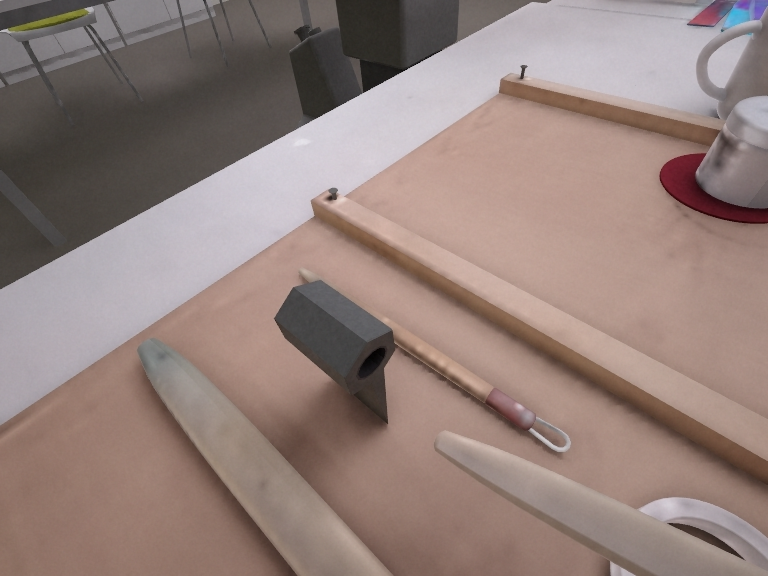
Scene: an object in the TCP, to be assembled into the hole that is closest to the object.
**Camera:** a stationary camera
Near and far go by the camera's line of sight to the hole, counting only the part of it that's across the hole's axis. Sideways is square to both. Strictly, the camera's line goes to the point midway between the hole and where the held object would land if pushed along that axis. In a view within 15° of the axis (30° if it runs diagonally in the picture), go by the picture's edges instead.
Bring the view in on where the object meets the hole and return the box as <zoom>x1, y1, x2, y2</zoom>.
<zoom>270, 246, 600, 576</zoom>
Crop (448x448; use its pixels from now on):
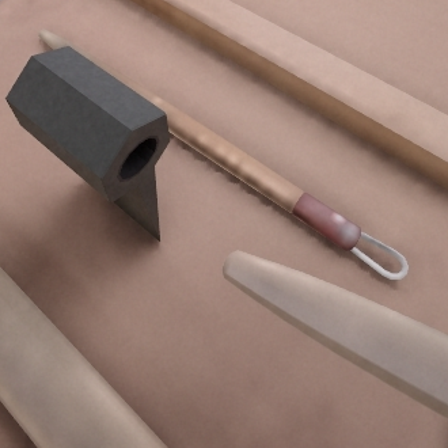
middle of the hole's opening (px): [139, 158]
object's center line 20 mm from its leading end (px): [309, 304]
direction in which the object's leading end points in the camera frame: [-0.83, -0.27, 0.49]
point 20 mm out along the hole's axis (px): [195, 202]
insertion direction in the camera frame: [-0.74, -0.47, 0.48]
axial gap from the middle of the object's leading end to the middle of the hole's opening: 35 mm
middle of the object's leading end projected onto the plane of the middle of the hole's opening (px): [120, 175]
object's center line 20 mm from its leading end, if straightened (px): [301, 322]
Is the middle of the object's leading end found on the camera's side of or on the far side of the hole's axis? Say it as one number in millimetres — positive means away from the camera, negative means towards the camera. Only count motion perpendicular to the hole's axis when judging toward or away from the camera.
-3
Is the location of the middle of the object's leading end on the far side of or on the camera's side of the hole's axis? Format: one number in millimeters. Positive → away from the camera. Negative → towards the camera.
-3
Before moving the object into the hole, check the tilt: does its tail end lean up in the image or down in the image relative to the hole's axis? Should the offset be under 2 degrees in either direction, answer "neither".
up
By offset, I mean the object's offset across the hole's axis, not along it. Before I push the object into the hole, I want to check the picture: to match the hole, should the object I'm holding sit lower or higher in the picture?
higher
